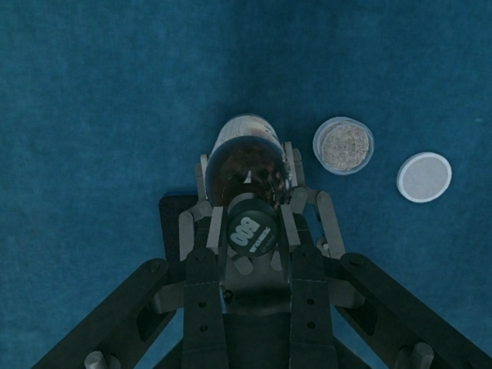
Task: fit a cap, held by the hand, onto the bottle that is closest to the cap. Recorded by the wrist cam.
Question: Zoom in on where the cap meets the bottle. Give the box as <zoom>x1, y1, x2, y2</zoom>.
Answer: <zoom>200, 170, 300, 270</zoom>
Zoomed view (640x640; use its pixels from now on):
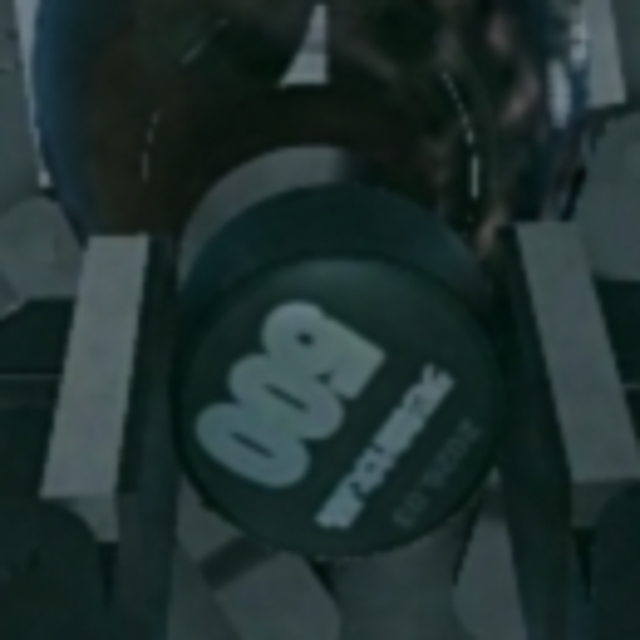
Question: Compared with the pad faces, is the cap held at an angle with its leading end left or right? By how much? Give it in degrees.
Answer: 0°
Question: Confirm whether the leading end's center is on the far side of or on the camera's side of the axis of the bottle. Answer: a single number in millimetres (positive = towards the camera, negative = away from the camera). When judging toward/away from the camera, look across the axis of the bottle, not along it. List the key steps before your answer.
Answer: Leading end at (334, 330), bottle at (313, 271)
Gap along the axis ≈ 4.3 mm
Pushed straight on, it lands at (333, 309)
Its miss has a component of 38.1 px away from the camera
Scale that way ≈ 10.17 px/mm
Offset = 38.1 / 10.17 = 3.7 mm
Final answer: -3.7
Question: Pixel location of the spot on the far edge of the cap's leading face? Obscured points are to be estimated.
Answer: (338, 471)
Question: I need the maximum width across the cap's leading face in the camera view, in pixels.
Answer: 318
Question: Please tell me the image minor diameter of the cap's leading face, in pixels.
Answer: 287
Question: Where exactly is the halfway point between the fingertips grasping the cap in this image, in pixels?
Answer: (336, 365)
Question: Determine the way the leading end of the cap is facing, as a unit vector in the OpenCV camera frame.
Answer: [0.00, -0.33, 0.95]
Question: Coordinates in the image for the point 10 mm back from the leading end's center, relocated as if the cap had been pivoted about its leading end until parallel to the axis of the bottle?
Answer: (336, 383)
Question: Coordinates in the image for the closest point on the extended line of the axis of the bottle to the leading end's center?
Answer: (313, 292)
